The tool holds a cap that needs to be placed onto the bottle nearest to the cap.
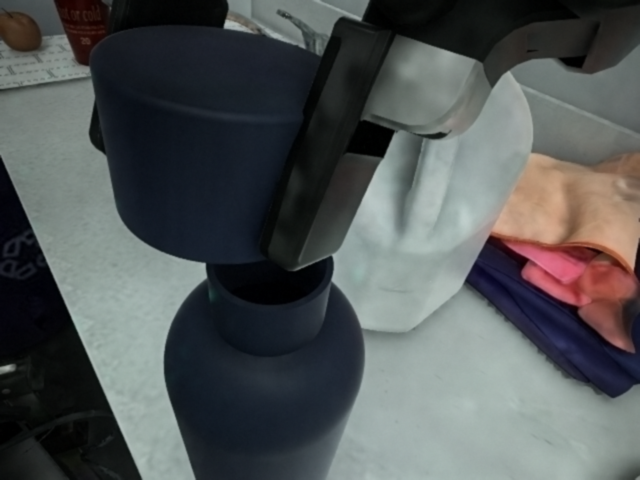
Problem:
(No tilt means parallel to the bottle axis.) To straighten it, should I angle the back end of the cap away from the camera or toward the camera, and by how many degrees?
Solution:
Toward the camera, 2 degrees
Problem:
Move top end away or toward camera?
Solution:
toward
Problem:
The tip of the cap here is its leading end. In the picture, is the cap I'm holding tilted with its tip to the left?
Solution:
Yes
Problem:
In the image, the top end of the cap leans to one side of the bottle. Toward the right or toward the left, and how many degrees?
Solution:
Toward the right, 4°
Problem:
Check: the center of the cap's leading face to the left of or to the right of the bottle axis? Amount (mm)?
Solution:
10.7 mm left
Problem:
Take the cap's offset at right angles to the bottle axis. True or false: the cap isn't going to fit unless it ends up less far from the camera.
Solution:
False
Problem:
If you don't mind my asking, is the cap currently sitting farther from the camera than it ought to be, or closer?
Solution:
closer
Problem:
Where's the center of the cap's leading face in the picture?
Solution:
(226, 197)
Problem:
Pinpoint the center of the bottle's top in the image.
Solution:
(271, 259)
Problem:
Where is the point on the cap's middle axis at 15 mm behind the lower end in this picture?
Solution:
(228, 132)
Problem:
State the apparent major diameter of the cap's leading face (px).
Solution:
207
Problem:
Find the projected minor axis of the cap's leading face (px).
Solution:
119
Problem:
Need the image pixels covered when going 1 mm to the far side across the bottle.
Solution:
2.5
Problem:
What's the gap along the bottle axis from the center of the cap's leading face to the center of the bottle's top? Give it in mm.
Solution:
29.7 mm
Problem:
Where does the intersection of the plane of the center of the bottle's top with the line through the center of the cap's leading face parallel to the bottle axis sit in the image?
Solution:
(231, 287)
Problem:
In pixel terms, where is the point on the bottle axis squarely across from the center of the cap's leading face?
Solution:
(274, 172)
